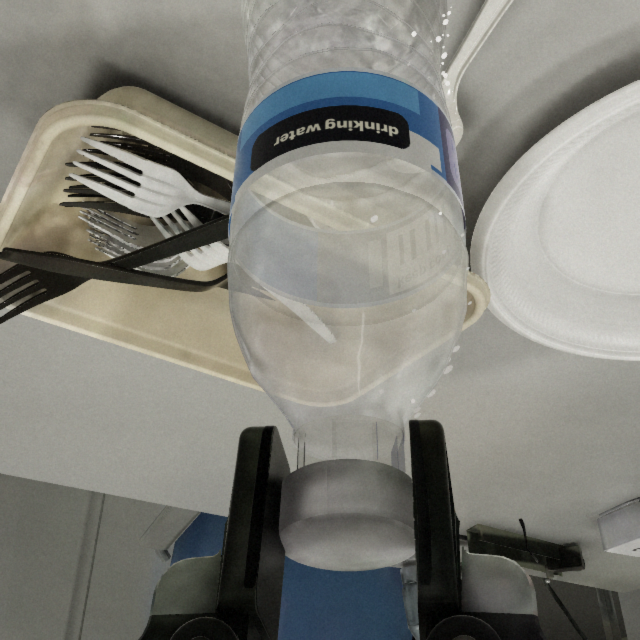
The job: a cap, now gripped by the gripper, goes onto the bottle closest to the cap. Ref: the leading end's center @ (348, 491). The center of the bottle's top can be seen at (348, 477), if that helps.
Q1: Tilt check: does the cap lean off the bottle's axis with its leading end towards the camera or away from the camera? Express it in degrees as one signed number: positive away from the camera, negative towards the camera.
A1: 6.1
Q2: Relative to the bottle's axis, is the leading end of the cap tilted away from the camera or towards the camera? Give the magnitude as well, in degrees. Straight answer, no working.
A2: away, 6.1°
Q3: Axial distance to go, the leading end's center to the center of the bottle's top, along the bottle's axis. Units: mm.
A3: 3.0 mm
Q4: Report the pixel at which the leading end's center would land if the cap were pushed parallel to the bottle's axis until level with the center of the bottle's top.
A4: (347, 477)
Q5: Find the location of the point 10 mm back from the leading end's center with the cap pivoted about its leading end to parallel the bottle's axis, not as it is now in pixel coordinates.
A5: (348, 538)
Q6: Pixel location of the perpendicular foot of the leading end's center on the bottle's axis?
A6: (349, 491)
